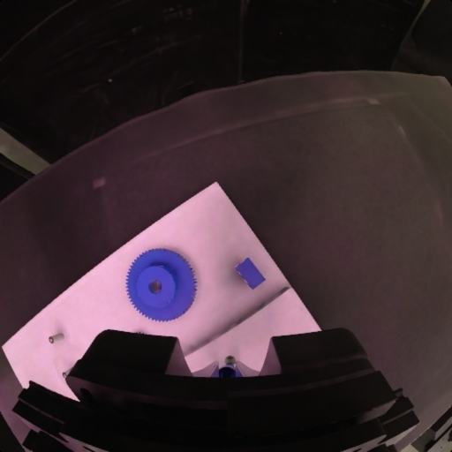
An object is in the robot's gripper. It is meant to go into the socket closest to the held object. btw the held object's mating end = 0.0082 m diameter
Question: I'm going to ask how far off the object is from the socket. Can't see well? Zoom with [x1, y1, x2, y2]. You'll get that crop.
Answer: [190, 310, 290, 410]
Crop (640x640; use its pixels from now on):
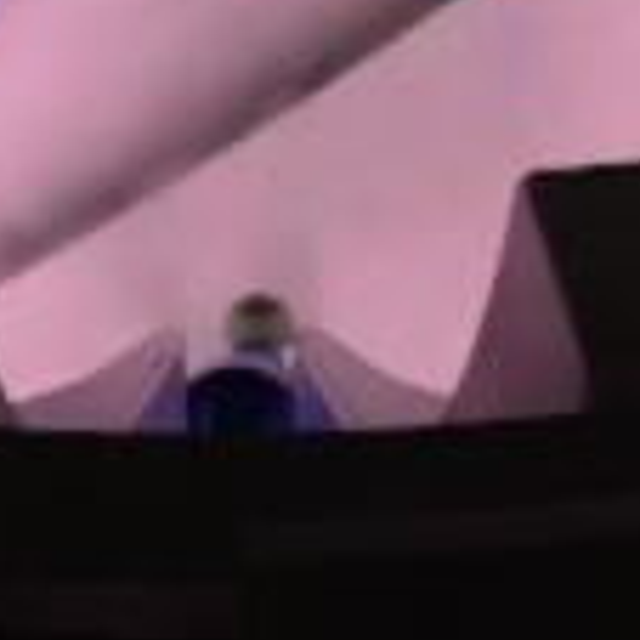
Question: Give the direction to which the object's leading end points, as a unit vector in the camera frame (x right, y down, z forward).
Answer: [0.09, 0.42, 0.90]
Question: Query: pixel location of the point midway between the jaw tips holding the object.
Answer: [234, 355]
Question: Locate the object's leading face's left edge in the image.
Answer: [221, 370]
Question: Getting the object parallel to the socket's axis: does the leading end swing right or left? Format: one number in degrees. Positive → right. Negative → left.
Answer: -4
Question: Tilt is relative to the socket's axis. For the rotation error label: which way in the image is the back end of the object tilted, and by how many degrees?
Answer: Left, 4°
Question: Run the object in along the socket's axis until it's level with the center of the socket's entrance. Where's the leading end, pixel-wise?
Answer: [254, 343]
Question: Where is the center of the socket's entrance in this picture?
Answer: [258, 326]
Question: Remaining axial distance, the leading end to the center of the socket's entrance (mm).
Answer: 8.4 mm
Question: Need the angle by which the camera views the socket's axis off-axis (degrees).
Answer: 25
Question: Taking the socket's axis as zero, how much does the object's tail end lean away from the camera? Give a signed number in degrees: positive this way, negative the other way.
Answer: -15
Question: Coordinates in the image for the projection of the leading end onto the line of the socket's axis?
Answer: [259, 354]
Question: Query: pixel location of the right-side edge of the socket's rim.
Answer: [294, 326]
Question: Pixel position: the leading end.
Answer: [254, 371]
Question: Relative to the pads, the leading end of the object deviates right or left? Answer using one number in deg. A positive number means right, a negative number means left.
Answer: 5
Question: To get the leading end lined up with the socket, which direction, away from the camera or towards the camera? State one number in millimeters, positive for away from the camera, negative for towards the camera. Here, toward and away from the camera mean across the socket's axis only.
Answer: -2.4
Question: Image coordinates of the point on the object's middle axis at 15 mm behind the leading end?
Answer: [245, 396]
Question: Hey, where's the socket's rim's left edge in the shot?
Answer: [222, 327]
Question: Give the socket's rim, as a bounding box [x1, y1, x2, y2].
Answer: [222, 296, 294, 357]
